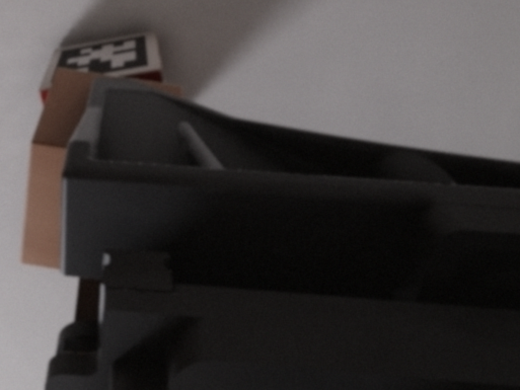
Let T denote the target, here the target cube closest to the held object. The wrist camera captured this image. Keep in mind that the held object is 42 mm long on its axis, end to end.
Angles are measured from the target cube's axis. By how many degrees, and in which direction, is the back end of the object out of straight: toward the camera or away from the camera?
4°, away from the camera

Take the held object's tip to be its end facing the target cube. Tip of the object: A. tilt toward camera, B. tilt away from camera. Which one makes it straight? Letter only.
B

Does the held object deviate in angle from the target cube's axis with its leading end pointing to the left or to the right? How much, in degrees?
2 degrees right

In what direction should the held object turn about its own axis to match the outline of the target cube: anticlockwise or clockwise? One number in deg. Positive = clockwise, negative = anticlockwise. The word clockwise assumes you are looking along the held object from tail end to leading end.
-20

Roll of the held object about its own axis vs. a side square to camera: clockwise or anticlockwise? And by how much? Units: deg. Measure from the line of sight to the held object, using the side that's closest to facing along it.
3 degrees clockwise

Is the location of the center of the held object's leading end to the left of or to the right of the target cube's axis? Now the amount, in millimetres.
0 mm

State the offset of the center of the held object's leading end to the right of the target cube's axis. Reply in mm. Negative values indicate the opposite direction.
0

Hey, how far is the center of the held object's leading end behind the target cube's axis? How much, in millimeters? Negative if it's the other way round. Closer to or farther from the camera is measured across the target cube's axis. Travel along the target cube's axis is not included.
-4

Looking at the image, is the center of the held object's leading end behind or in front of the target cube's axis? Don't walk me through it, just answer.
in front
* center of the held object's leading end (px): [111, 128]
